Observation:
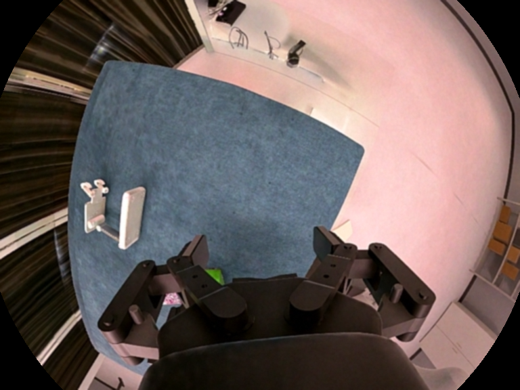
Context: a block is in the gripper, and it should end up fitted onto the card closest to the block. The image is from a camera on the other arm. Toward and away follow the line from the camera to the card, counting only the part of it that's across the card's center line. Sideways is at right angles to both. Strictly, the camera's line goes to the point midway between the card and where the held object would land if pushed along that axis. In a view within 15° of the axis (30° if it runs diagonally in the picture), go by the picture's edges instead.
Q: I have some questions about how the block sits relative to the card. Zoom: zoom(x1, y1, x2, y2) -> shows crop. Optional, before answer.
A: zoom(170, 230, 270, 330)
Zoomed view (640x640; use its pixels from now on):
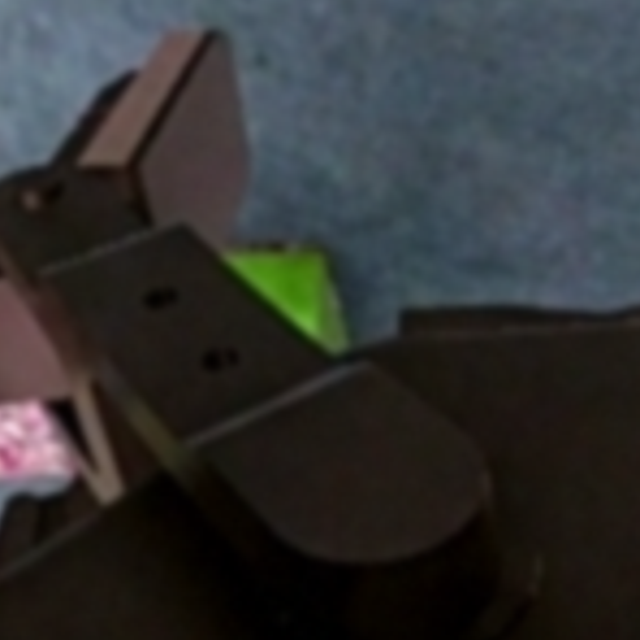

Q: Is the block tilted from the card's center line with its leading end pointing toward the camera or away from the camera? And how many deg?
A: toward, 11.3°

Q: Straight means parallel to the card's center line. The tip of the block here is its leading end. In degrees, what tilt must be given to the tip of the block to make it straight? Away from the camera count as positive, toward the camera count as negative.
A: +11.3°

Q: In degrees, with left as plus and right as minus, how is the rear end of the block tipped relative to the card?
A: -6.1°

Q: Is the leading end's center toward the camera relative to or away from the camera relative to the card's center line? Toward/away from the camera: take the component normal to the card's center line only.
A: toward

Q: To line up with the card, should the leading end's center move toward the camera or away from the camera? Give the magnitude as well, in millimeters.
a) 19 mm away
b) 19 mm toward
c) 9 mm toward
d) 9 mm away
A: a
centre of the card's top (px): (262, 353)
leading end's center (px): (247, 322)
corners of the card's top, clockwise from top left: (150, 244), (326, 242), (367, 449), (206, 448)
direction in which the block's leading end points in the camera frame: [-0.07, -0.41, 0.91]
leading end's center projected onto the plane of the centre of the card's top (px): (253, 304)
